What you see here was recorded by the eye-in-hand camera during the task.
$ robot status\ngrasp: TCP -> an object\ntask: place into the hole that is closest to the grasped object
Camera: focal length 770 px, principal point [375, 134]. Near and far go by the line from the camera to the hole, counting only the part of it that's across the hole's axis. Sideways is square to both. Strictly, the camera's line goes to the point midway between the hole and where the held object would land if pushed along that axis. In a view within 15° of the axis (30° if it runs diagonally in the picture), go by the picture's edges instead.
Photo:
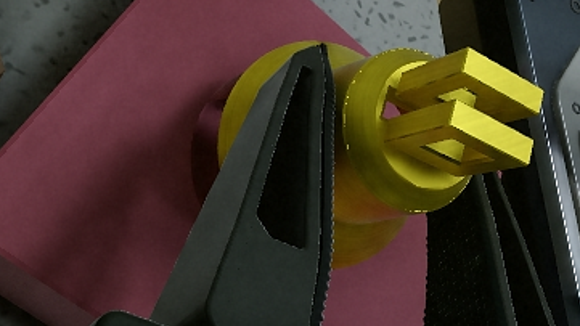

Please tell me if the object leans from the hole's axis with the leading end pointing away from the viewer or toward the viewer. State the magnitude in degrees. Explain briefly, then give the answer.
If it were straight, the object would be seen about 36° from end-on
It's seen about 30° from end-on
Its back end leans 36 - 30 = 6° toward the viewer, so its leading end points away from the viewer
Answer: 6 deg away
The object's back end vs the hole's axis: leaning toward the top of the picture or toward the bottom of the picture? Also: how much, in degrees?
6 deg down
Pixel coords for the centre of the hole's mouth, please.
[293, 168]
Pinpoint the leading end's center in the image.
[326, 153]
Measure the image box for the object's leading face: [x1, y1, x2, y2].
[217, 41, 420, 269]
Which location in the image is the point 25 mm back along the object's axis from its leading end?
[384, 137]
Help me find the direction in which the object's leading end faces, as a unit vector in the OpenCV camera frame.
[-0.53, 0.15, 0.83]
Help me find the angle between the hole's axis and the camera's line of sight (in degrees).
33
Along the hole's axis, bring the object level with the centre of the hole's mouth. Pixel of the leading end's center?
[291, 171]
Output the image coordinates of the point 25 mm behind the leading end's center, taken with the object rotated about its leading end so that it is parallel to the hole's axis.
[389, 121]
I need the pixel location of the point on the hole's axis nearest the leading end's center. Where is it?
[329, 150]
